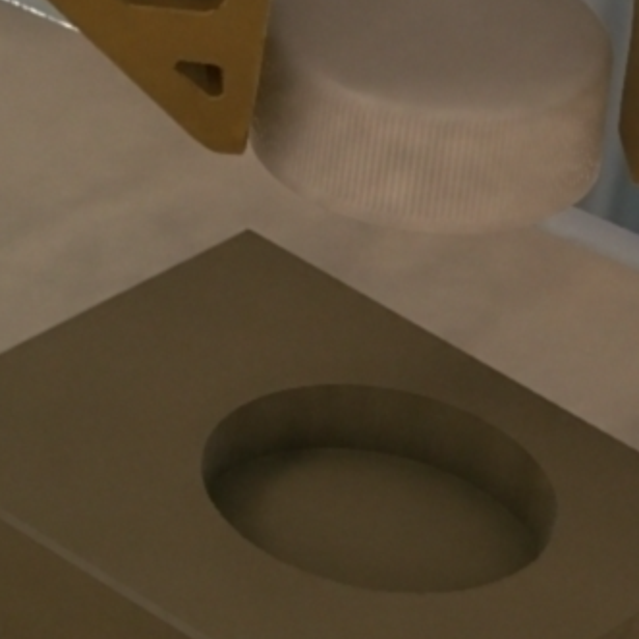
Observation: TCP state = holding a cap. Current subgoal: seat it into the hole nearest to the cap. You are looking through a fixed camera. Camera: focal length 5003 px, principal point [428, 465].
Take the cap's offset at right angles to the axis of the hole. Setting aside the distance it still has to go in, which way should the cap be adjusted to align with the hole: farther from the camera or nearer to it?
Nearer
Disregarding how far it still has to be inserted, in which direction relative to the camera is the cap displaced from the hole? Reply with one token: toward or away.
away
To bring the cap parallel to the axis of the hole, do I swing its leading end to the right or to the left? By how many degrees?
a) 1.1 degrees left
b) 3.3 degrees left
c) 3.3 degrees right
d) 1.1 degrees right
b
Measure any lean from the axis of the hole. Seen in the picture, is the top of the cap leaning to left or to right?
left
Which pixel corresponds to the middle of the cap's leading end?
[424, 142]
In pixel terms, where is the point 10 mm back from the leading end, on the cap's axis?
[434, 56]
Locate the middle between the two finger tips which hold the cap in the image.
[426, 152]
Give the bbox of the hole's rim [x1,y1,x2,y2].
[202, 384, 557, 593]
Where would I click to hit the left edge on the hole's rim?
[202, 451]
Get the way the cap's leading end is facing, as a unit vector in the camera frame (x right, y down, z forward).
[-0.11, 0.83, 0.55]
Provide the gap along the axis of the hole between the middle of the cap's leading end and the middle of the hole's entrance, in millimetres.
31.4
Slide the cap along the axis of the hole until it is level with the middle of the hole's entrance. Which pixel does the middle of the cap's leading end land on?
[374, 398]
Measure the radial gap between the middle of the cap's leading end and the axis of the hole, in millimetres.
16.0
